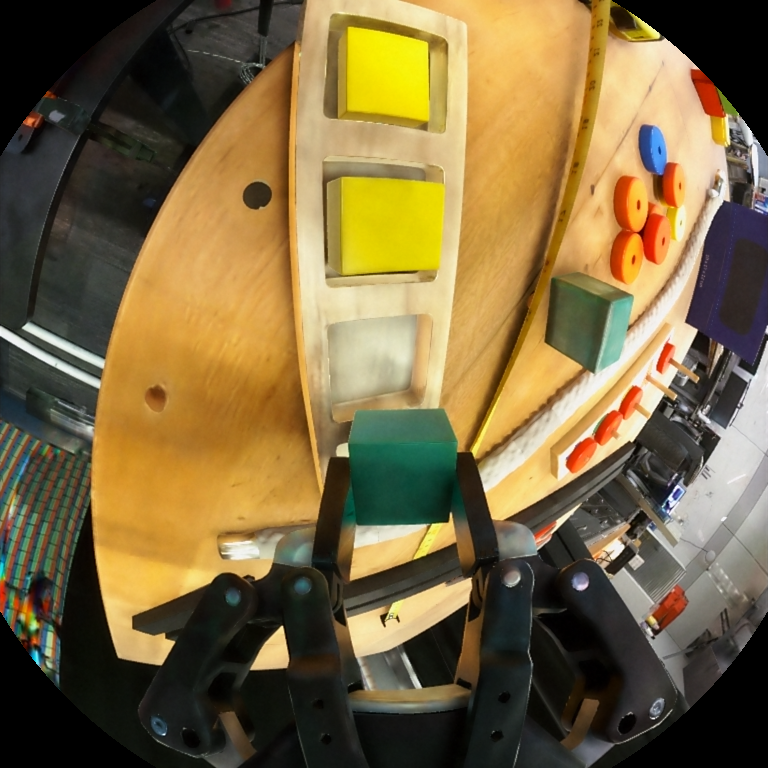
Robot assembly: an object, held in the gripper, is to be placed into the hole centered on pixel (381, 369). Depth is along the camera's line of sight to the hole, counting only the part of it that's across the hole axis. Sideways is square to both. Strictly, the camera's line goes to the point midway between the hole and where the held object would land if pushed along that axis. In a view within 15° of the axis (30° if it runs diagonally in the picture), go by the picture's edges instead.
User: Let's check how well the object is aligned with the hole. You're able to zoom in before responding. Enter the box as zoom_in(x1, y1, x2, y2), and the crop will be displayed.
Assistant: zoom_in(190, 280, 480, 570)
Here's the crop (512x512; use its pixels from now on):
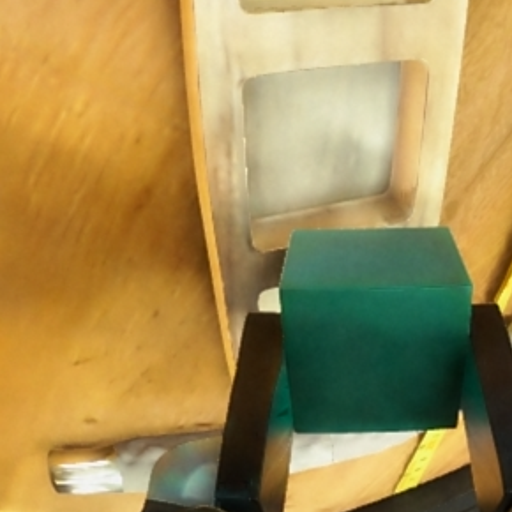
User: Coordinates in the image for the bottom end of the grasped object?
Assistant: [371, 299]
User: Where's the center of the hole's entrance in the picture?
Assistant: [338, 158]
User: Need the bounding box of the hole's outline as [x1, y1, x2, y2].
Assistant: [240, 57, 431, 254]
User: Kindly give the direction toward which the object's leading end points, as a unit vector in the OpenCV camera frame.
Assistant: [0.01, -0.34, 0.94]
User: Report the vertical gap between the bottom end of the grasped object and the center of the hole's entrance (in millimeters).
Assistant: 14 mm
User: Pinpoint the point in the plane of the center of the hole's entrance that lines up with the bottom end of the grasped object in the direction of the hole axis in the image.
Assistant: [347, 260]
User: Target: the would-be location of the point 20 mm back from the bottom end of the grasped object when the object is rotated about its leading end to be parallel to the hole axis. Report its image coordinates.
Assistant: [415, 366]
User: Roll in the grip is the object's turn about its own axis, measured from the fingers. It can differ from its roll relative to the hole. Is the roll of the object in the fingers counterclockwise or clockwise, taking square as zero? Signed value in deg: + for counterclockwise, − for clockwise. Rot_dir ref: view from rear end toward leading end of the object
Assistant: -1
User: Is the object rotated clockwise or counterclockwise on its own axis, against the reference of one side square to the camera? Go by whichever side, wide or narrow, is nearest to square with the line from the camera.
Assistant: clockwise
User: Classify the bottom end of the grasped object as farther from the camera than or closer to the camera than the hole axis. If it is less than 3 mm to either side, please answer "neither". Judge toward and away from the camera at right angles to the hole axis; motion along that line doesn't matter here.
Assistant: farther
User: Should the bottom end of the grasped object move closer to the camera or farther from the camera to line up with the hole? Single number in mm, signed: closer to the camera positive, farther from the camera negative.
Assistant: 25
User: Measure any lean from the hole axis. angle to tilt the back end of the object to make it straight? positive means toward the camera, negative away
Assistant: -23°
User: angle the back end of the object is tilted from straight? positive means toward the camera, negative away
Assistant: +23°
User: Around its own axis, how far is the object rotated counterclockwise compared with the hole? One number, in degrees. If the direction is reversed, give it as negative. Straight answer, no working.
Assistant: 1
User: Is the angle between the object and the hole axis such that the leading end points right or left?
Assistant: right
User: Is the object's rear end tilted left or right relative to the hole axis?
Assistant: left
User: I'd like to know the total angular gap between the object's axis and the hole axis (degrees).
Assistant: 26°
